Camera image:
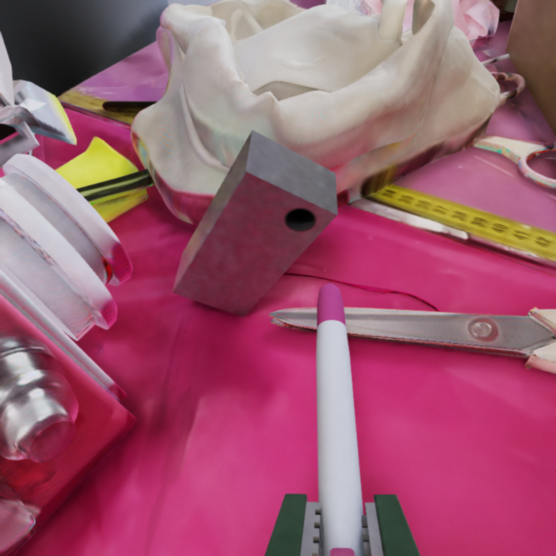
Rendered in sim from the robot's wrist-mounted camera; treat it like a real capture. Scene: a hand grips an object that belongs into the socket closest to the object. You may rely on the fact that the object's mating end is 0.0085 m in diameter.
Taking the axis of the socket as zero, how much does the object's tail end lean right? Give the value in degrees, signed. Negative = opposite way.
0.4
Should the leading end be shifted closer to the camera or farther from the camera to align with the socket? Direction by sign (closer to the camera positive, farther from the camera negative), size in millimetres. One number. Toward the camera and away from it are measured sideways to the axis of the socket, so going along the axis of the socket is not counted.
5.0
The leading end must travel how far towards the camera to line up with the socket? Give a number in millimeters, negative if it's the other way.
5.0
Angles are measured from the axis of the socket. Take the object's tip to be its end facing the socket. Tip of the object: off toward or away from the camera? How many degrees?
Away, 6.6°
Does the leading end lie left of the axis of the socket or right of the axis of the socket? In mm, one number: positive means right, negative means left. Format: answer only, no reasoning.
9.6
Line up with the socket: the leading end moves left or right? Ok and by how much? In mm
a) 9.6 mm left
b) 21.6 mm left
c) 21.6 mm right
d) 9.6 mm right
a
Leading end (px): (329, 287)
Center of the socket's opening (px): (300, 220)
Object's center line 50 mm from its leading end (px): (337, 440)
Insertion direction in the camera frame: [0.05, -0.77, 0.63]
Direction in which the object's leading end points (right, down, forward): [0.05, -0.70, 0.72]
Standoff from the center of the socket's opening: 26.4 mm
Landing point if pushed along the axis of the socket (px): (327, 229)
